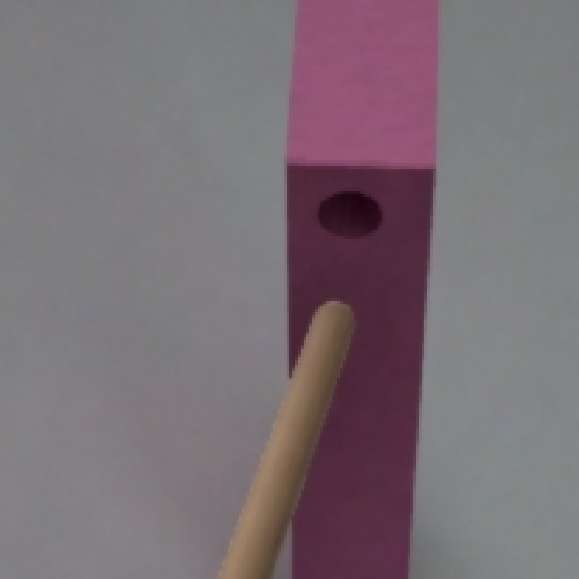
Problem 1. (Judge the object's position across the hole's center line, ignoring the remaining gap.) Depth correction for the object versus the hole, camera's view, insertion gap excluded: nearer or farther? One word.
nearer
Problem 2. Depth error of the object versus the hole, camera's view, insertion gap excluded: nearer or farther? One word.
farther
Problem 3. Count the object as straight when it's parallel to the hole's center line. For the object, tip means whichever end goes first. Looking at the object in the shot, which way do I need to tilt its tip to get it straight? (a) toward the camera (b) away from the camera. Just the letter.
b
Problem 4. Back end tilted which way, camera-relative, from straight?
Away from the camera.
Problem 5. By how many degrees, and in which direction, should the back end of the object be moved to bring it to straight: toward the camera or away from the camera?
4°, toward the camera
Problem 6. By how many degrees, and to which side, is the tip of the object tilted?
13° to the right
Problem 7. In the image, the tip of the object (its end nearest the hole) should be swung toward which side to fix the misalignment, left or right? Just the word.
left
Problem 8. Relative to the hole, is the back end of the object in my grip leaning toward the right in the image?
No
